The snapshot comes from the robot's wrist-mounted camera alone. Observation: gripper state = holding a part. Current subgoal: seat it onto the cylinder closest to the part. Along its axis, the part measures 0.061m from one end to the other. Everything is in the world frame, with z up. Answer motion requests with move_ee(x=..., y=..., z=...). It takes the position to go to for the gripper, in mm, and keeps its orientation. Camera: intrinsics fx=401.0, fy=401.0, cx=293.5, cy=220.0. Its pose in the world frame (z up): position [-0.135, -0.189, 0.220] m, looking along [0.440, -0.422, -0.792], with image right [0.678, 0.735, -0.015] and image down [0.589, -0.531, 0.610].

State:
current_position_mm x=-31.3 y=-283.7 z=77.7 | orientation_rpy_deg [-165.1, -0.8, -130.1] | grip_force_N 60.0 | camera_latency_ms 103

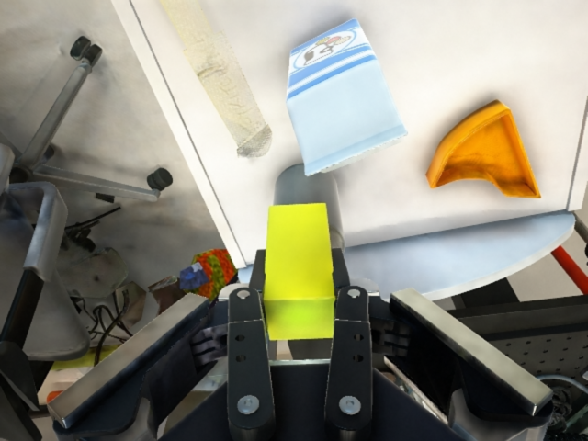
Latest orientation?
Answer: [-165.1, -0.8, -130.1]
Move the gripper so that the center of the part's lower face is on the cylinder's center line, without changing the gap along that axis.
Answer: move_ee(x=-14.0, y=-293.3, z=77.7)
